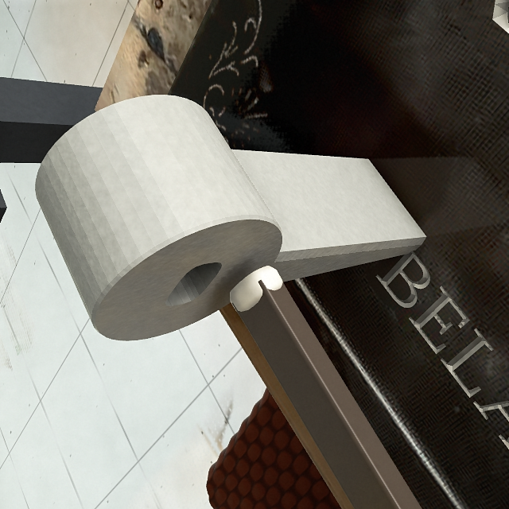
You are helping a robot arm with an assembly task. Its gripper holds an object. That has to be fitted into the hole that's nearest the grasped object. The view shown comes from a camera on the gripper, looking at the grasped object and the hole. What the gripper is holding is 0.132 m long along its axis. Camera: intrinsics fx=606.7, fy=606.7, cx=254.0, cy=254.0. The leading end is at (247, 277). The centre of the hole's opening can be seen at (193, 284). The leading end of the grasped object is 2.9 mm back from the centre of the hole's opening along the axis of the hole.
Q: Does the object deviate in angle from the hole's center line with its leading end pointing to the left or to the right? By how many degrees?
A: 1 degree left
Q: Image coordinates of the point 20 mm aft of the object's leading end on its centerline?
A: (315, 390)
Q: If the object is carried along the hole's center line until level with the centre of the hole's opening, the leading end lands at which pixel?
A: (239, 262)
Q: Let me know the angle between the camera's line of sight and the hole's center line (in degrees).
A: 67
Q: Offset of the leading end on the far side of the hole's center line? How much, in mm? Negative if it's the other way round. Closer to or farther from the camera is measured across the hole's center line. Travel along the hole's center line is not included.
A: 1.3
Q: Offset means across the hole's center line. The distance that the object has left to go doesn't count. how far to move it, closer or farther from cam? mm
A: closer, 1.3 mm
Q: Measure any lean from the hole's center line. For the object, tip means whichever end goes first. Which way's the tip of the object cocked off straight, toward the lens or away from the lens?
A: Toward
